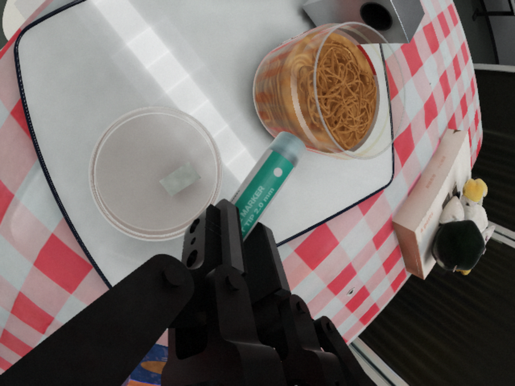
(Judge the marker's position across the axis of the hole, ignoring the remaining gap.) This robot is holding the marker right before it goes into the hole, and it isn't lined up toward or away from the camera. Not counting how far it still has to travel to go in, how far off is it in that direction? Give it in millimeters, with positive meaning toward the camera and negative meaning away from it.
-6.7 mm
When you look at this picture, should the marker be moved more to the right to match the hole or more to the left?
left
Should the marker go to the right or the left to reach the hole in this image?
The left
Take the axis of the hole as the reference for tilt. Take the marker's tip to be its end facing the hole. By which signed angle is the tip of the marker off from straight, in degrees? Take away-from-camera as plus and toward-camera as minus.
+4.2°
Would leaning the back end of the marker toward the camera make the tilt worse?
Yes
